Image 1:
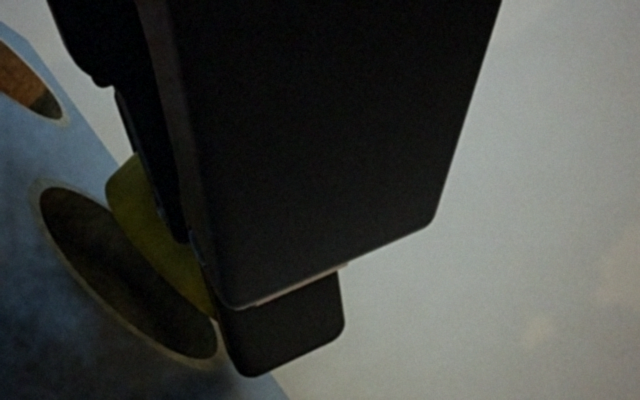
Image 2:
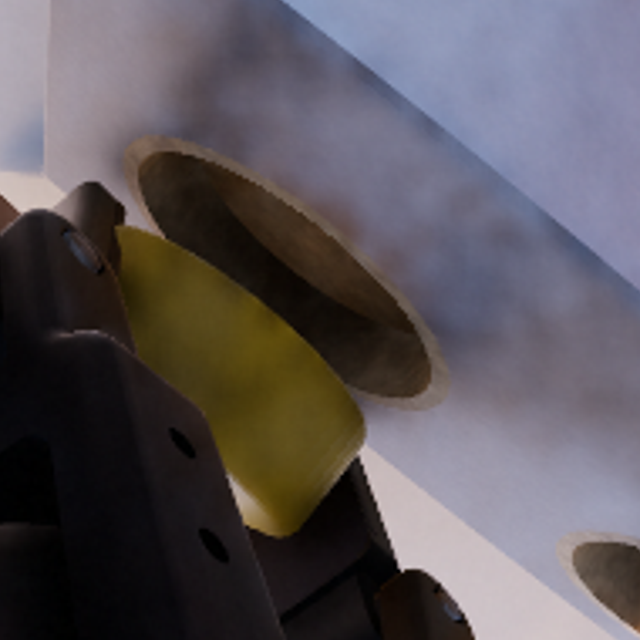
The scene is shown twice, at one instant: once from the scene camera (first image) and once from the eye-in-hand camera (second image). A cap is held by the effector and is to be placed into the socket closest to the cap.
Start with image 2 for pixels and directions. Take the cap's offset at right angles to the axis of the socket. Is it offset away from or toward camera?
Away
